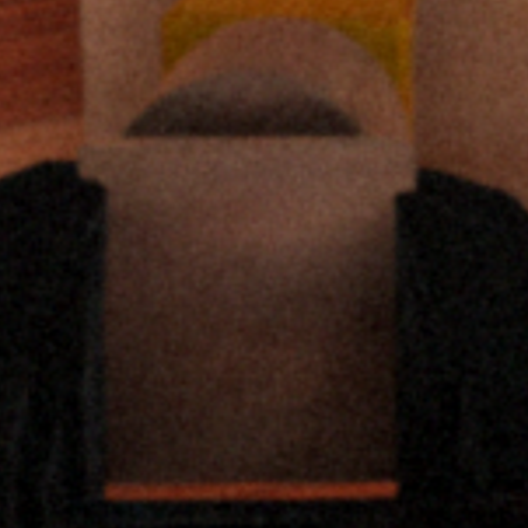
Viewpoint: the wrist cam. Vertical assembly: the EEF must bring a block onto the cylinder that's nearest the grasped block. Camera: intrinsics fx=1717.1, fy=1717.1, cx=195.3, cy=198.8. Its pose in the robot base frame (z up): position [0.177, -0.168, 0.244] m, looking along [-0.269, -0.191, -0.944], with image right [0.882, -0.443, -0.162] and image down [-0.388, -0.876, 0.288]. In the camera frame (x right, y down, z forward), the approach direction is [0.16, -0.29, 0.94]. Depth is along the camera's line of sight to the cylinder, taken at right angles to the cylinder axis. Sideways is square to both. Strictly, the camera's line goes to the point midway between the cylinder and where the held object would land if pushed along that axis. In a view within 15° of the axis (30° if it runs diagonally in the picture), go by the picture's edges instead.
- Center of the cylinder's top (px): x=245, y=220
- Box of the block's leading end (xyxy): [89, 135, 400, 447]
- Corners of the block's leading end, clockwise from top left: x=89, y=138, x=400, y=135, x=400, y=445, x=93, y=447
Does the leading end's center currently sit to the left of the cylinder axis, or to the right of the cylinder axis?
Right
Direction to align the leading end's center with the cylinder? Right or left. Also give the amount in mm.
2.8 mm left
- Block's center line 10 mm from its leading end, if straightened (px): x=230, y=330
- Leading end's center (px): x=245, y=292
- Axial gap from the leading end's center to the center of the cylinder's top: 5.5 mm
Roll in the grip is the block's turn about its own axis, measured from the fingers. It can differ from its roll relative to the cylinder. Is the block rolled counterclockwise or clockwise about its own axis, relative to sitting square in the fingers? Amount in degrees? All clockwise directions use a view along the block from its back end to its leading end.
0°
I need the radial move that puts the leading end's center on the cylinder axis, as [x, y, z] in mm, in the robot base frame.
[1.7, 5.2, 0.0]
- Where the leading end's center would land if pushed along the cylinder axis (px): x=253, y=273
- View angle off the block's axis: 8°
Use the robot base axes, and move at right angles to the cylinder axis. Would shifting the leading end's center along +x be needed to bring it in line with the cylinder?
Yes
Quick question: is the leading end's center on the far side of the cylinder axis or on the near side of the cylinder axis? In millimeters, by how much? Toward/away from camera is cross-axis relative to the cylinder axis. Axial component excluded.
4.7 mm to the far side
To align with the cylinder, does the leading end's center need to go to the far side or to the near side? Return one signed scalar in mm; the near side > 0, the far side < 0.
4.7
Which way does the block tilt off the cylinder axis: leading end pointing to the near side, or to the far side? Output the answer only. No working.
Far side
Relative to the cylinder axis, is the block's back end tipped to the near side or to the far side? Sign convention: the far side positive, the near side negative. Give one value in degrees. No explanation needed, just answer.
-14
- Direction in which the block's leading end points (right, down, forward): [0.01, -0.09, 1.00]
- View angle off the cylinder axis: 19°
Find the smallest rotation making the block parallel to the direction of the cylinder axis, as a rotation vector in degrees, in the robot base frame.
[7, -13, 0]
